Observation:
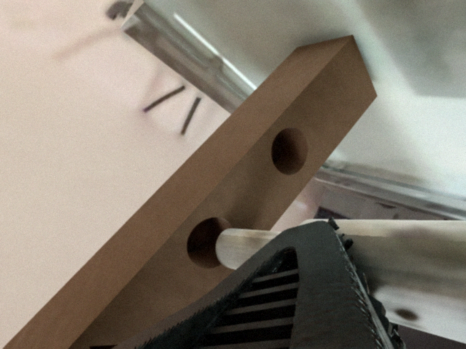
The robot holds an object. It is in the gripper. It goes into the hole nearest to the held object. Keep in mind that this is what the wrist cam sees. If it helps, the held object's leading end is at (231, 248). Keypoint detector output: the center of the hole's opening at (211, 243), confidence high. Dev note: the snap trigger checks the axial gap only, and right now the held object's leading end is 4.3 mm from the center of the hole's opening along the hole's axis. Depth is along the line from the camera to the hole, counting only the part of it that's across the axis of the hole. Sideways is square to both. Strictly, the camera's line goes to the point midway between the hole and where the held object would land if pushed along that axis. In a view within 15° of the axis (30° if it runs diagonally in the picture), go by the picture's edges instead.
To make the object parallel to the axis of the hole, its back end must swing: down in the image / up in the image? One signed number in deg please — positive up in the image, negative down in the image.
-14
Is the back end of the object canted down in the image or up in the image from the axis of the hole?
Up
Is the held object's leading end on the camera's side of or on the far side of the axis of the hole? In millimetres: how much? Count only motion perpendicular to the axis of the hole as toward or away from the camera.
Far side, 6.8 mm
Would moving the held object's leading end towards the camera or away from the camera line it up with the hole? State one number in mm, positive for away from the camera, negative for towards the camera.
-6.8
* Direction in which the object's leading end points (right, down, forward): [-0.59, 0.10, 0.80]
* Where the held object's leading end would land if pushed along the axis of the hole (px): (225, 244)
